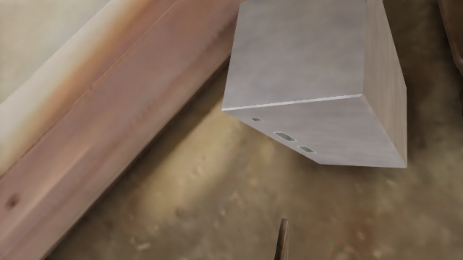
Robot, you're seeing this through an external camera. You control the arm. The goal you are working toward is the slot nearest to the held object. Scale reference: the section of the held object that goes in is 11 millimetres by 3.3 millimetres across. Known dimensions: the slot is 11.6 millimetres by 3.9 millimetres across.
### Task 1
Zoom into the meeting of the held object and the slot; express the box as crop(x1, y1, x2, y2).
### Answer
crop(180, 80, 360, 260)
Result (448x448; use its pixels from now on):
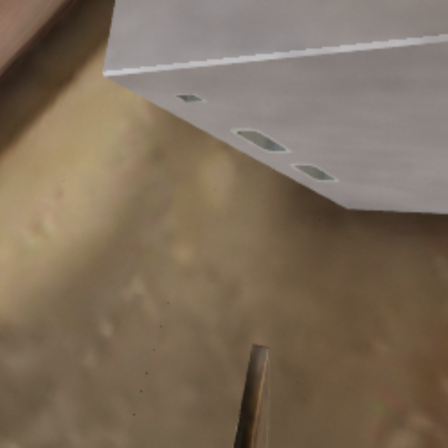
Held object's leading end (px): [261, 345]
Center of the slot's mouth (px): [262, 141]
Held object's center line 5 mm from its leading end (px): [256, 383]
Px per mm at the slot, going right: 6.6
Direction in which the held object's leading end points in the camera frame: [0.16, -0.97, 0.18]
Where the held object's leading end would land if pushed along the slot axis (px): [282, 138]
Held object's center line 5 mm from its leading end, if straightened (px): [257, 383]
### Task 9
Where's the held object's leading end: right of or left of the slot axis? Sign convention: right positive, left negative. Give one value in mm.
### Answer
3.0
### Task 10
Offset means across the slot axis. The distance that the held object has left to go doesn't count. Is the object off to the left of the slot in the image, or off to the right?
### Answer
It's off to the right.
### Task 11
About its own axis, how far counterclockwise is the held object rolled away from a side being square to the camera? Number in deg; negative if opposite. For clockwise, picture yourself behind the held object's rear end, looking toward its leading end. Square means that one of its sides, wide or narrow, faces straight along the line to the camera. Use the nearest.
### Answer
13
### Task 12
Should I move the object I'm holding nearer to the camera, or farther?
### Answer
I should move it farther.
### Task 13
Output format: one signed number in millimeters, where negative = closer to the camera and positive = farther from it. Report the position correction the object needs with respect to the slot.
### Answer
2.9
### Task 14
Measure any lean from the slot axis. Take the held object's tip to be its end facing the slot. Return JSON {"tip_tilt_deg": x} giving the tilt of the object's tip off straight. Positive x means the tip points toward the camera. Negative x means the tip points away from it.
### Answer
{"tip_tilt_deg": 4}
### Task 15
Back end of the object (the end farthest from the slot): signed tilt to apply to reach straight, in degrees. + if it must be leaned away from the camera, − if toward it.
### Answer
-4°
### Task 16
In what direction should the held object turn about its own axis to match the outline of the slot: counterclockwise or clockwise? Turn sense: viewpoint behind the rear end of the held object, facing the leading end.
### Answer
Counterclockwise
